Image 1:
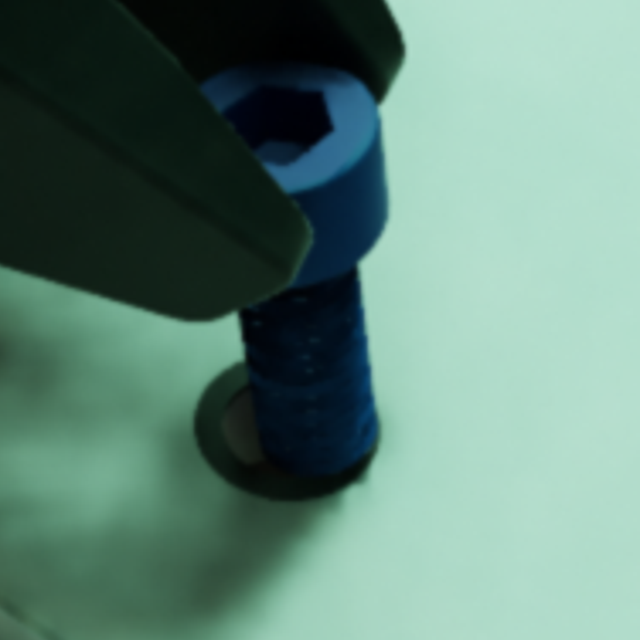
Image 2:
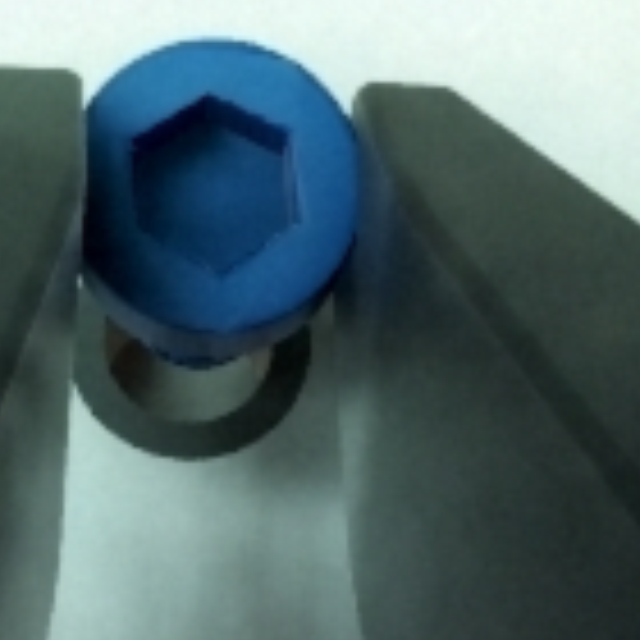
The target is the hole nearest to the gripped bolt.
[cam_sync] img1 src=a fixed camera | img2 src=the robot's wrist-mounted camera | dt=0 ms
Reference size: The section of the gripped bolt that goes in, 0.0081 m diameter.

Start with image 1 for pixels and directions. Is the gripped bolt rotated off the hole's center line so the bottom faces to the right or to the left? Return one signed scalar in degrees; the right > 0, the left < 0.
+9.8
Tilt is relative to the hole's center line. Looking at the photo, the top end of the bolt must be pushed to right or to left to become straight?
right
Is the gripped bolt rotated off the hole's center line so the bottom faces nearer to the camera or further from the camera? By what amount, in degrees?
3.7 deg nearer
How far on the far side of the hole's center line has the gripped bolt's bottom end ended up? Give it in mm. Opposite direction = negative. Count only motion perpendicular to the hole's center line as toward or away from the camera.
-1
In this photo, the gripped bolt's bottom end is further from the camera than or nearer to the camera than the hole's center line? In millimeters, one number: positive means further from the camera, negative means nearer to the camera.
-1
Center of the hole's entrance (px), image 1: (287, 425)
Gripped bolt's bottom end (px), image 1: (318, 434)
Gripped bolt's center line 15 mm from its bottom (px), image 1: (296, 279)
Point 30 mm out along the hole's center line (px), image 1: (319, 121)
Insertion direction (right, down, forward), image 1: [-0.04, 0.63, 0.78]
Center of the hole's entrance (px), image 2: (188, 340)
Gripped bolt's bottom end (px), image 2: (199, 290)
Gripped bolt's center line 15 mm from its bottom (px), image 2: (206, 239)
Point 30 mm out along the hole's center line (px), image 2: (212, 109)
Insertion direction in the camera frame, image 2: [0.00, 0.44, 0.90]
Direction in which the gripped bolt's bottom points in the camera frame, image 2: [0.02, 0.27, 0.96]
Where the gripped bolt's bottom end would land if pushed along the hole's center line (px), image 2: (198, 296)
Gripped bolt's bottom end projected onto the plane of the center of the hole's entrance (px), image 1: (317, 442)
